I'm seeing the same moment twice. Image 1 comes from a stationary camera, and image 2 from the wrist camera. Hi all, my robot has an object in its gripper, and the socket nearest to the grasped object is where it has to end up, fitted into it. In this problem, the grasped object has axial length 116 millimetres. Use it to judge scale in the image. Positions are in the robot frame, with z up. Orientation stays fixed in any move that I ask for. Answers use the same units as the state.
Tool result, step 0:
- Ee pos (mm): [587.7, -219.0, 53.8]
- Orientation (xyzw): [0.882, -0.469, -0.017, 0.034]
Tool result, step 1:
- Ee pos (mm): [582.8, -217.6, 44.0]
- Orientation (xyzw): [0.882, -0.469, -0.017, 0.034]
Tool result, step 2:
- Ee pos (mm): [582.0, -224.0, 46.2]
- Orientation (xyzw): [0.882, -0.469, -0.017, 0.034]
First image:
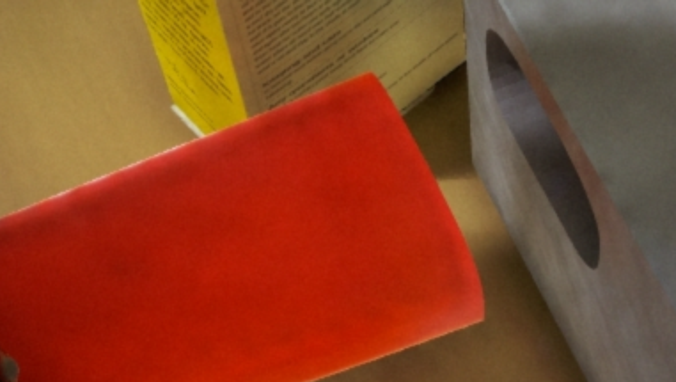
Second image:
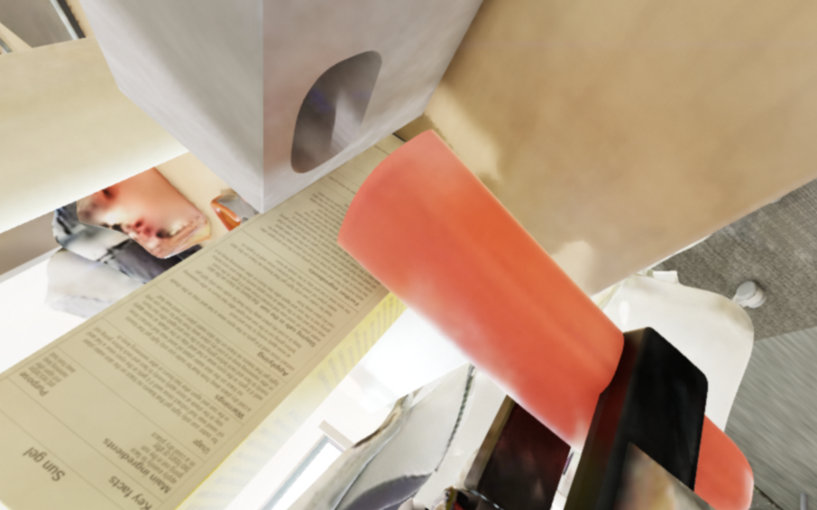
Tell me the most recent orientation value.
[0.882, -0.469, -0.017, 0.034]

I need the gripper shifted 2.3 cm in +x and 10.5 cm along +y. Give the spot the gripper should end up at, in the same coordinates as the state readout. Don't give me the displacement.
[605.0, -119.0, 46.2]

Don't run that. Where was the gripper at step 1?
[582.8, -217.6, 44.0]
